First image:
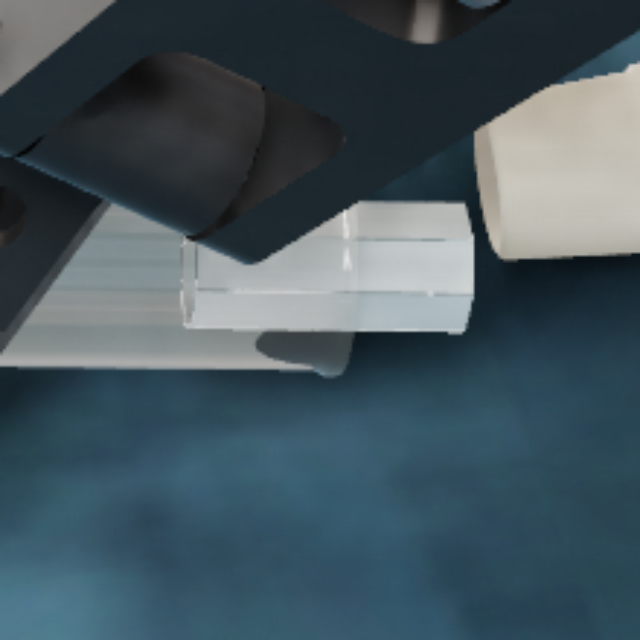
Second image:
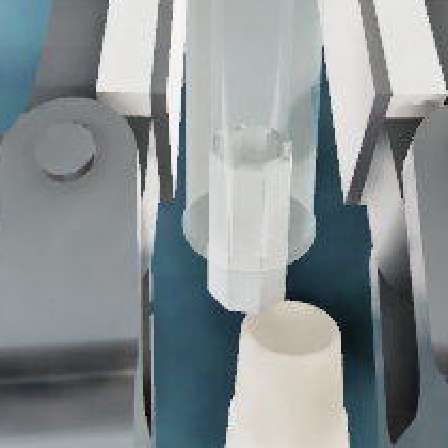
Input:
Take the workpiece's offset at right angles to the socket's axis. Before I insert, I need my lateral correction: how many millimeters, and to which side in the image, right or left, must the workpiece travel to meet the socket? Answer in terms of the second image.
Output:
6.6 mm, right
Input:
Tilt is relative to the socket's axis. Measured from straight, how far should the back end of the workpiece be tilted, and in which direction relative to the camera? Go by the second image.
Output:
10°, away from the camera
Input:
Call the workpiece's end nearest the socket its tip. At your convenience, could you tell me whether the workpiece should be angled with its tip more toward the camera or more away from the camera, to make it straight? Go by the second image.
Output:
Toward
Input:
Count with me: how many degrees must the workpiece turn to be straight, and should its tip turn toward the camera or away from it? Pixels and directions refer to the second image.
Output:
10 degrees, toward the camera.
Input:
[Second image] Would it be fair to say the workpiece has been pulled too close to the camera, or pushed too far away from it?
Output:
pushed
